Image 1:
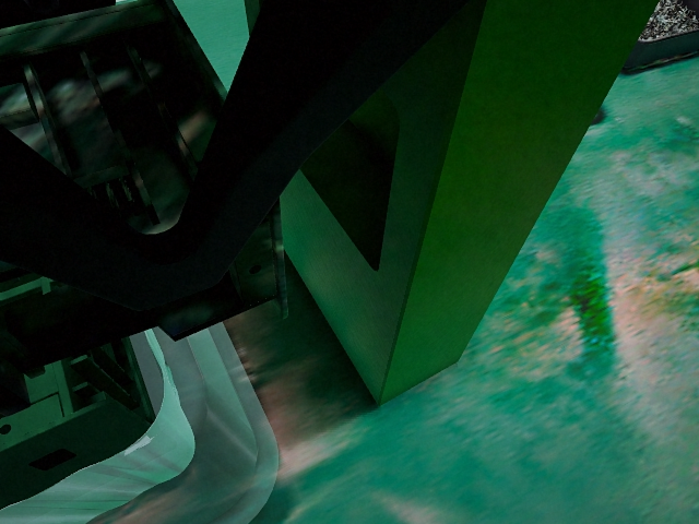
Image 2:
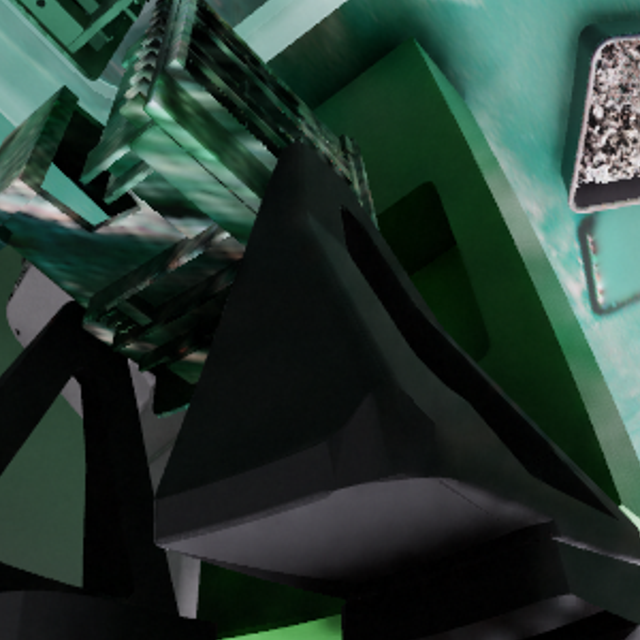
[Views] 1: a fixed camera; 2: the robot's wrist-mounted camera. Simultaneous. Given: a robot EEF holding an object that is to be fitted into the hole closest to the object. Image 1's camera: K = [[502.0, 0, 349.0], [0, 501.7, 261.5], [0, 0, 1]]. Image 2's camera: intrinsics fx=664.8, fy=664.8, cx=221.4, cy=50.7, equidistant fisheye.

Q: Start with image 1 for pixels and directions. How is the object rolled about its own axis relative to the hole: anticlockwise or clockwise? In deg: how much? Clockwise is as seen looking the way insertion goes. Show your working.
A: Across its leading end, its midline runs from (183, 85) to (285, 264)
Matched to the hole, that would run from (183, 86) to (285, 262)
So it's rolled about 1° clockwise
So: clockwise, 1°
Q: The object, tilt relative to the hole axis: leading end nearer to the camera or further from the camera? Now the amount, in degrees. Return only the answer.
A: further, 1°
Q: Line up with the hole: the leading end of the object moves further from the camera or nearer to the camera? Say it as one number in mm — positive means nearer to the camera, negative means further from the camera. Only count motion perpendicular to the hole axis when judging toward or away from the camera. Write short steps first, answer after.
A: Image 1: leading end at (228, 163), hole at (319, 122)
Image 2: leading end at (262, 281), hole at (346, 320)
Let g be the gap along the axis, d the offset away from image 1's camera, and s the offset downward in image 1
s ≈ 1.7 mm
In image 1 it looks 21.9 mm out along the axis: 0.94 g + 0.34 d = 21.9
In image 2 it looks 5.1 mm across the axis (down is positive): -0.96 d + 0.27 s = 5.1
Solving: g = 25.0 mm, d = -4.8 mm
So: -4.8
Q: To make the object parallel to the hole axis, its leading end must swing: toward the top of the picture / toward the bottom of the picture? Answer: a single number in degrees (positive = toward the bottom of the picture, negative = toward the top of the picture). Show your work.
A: Leading end at (228, 163)
20 mm back along its center line: (137, 193)
If it were straight, that would be at (138, 196)
The difference has a component of 3.2 px toward the top of the picture
At about 4.98 px/mm, that's 3.2 / 4.98 = 0.6 mm
Its back end leans asin(0.6 / 20) = 2° that way, so its leading end points toward the bottom of the picture
So: -2
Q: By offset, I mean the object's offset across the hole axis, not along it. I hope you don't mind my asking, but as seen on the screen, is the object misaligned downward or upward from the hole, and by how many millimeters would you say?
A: Downward, 1.7 mm
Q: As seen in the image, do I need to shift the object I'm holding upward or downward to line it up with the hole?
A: upward
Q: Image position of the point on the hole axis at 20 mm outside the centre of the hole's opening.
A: (242, 150)
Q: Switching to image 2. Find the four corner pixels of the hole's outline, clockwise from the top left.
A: (248, 295), (432, 177), (493, 351), (243, 471)
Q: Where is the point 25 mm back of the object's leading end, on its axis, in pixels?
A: (182, 214)
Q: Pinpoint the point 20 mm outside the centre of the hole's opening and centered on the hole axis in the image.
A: (293, 276)
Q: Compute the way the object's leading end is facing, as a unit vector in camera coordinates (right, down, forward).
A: [0.67, 0.68, 0.31]
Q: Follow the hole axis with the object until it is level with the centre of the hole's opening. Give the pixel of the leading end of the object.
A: (332, 336)
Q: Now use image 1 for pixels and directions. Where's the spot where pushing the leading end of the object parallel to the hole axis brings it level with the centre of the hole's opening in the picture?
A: (327, 127)
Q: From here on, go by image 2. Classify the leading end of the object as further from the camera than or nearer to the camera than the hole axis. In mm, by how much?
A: further, 0.4 mm
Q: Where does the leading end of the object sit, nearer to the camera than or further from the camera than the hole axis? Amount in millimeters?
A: further, 0.4 mm
